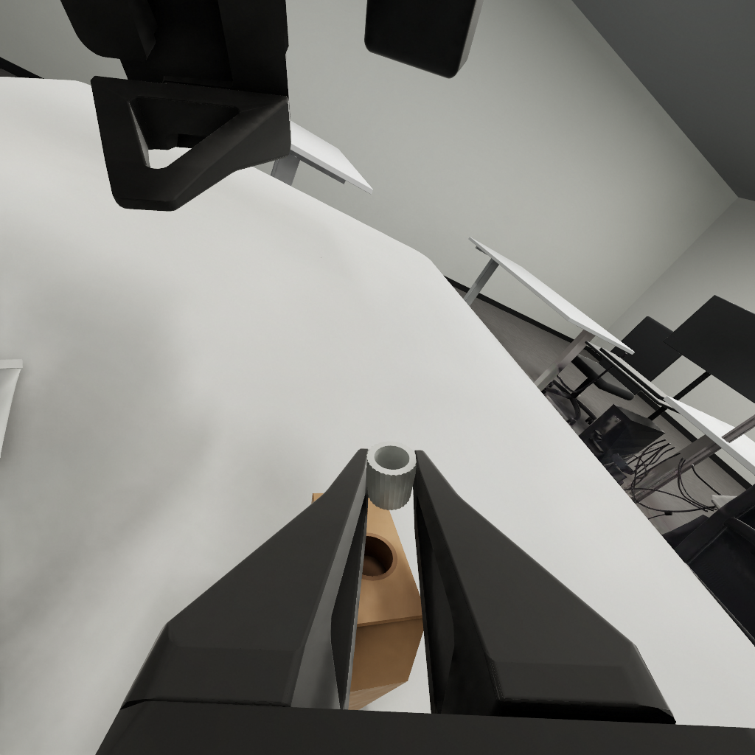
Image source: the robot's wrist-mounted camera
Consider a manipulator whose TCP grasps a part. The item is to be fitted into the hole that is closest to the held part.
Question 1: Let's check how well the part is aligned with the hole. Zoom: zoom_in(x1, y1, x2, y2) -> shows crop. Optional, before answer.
zoom_in(290, 440, 470, 620)
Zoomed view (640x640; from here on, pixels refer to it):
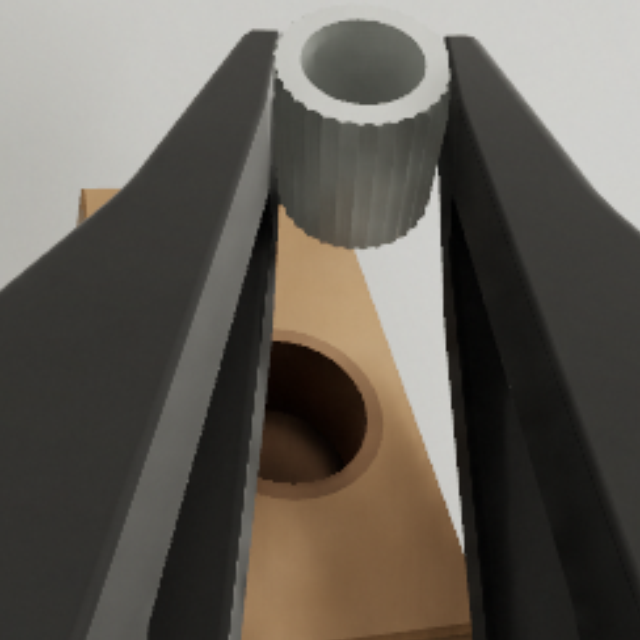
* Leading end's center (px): (352, 193)
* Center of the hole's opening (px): (284, 407)
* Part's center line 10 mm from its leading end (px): (358, 112)
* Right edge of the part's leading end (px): (429, 206)
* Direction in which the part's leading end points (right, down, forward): [-0.04, 0.88, 0.47]
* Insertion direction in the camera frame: [-0.16, 0.92, 0.35]

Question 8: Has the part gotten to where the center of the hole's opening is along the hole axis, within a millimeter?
No
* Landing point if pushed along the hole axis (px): (310, 385)

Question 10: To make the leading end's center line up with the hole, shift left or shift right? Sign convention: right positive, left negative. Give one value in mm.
-2.1

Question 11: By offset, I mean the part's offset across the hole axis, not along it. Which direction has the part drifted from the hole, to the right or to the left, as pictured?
It has drifted to the right.

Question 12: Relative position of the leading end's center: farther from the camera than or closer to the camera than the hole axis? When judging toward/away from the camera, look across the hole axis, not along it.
Farther

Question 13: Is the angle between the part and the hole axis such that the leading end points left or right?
Right

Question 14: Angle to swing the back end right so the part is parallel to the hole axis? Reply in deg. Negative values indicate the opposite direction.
6

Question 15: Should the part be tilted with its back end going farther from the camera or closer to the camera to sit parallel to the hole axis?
Farther

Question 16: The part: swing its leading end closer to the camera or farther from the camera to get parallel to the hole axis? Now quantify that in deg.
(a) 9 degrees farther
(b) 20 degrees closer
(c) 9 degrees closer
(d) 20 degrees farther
c
